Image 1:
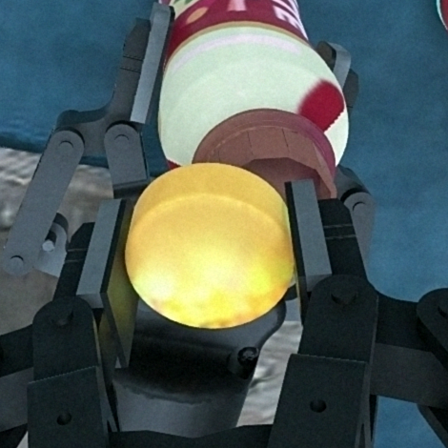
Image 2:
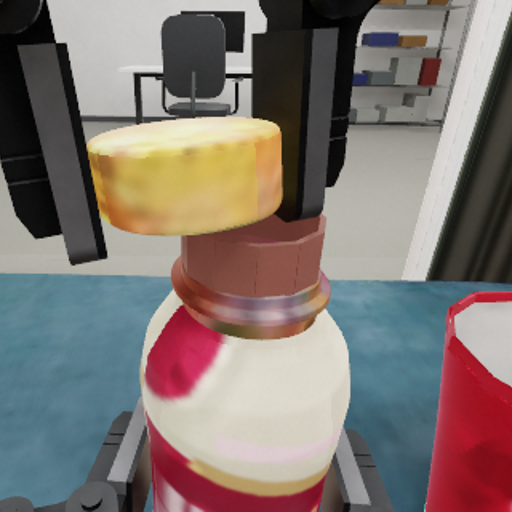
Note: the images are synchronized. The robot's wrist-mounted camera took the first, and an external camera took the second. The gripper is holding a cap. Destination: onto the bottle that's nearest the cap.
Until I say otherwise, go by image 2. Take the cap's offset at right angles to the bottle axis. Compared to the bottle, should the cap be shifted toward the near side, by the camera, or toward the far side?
Toward the far side, 4.8 mm.
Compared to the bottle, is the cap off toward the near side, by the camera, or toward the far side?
Toward the near side, 4.8 mm.
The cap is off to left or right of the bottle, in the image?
Left
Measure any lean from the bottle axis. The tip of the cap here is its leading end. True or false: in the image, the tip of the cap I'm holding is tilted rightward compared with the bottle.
True
